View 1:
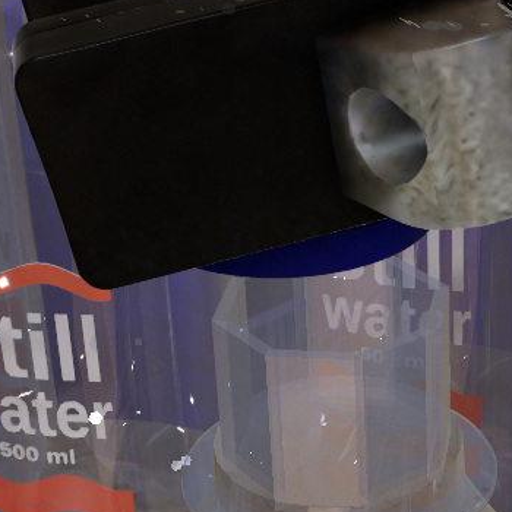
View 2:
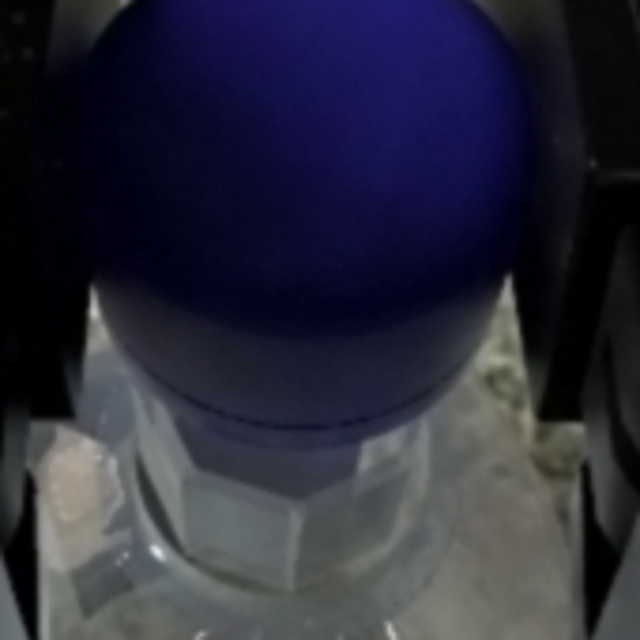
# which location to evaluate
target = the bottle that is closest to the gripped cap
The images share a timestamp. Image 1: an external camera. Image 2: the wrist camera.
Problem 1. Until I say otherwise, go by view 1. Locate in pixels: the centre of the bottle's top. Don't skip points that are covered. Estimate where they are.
(332, 303)

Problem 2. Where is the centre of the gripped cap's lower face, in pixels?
(288, 209)

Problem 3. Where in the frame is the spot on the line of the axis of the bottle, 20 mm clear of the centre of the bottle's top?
(324, 112)

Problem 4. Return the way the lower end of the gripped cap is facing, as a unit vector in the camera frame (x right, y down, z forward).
[0.02, 0.87, 0.50]

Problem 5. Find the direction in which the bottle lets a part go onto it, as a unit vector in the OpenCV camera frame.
[0.02, 0.87, 0.49]

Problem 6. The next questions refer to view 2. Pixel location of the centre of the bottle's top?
(286, 368)

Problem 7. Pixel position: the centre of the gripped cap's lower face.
(295, 258)

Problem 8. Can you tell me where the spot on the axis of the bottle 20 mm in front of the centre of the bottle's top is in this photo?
(296, 236)

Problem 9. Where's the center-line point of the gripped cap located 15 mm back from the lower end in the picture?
(302, 142)

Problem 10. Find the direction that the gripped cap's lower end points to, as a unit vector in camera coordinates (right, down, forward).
[0.01, 0.58, 0.81]

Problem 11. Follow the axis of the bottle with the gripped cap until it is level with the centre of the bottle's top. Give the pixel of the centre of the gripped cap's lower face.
(290, 323)

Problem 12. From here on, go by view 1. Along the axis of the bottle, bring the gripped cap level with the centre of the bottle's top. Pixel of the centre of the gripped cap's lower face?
(293, 305)

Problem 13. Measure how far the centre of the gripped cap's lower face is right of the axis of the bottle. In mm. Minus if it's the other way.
-3.8

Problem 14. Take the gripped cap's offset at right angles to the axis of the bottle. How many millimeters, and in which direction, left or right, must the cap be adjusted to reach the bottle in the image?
3.8 mm, right

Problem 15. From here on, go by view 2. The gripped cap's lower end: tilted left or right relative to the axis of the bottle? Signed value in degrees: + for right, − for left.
0.7
